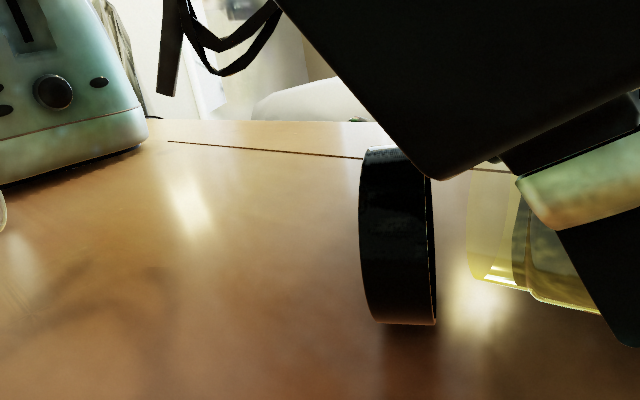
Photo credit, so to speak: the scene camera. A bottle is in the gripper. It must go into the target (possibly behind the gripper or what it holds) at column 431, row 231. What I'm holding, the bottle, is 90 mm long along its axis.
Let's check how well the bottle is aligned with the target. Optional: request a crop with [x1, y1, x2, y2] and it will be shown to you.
[250, 10, 640, 400]
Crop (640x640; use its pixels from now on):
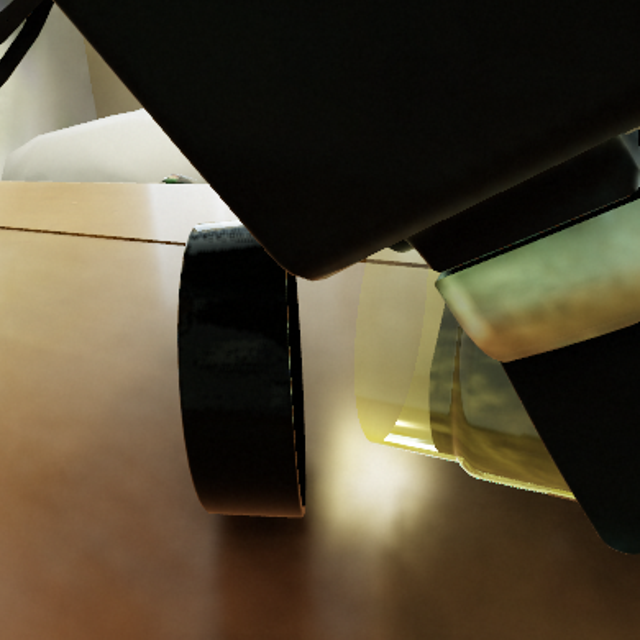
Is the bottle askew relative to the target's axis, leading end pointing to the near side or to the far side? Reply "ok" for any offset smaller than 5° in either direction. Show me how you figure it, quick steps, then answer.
If it were straight, the bottle would be seen about 95° from end-on
It's seen about 77° from end-on
Its tail end leans 95 - 77 = 18° to the near side, so its leading end points to the far side
So: far side
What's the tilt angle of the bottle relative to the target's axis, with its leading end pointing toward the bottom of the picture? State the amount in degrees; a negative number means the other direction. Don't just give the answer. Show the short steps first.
Leading end at (396, 314)
10 mm back along its center line: (468, 322)
If it were straight, that would be at (468, 311)
The difference has a component of 11.9 px toward the bottom of the picture
At about 6.84 px/mm, that's 11.9 / 6.84 = 1.7 mm
Its tail end leans asin(1.7 / 10) = 10° that way, so its leading end points toward the top of the picture
So: -10
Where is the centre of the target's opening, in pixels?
(297, 363)
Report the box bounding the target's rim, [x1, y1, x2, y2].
[286, 223, 305, 508]
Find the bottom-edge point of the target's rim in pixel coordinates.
(304, 505)
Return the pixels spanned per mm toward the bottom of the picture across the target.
6.8
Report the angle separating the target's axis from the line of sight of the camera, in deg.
88°
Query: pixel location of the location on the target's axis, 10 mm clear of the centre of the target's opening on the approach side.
(368, 361)
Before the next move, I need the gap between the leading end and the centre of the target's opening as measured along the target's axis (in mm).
14.7 mm
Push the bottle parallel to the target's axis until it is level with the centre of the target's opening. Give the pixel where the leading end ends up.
(296, 319)
